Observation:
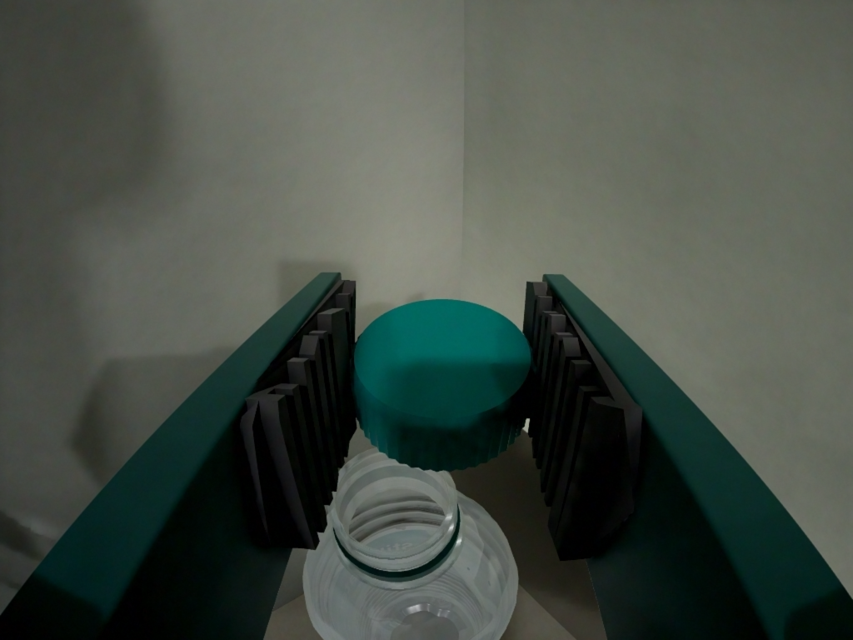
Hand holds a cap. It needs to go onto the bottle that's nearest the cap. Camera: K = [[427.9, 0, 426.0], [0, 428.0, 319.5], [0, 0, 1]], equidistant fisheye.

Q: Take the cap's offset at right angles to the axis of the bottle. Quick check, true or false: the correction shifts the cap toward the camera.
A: True
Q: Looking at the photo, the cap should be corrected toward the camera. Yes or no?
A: Yes
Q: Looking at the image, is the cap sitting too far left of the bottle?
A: No
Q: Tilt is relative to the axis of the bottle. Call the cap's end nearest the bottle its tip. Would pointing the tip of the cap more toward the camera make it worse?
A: Yes
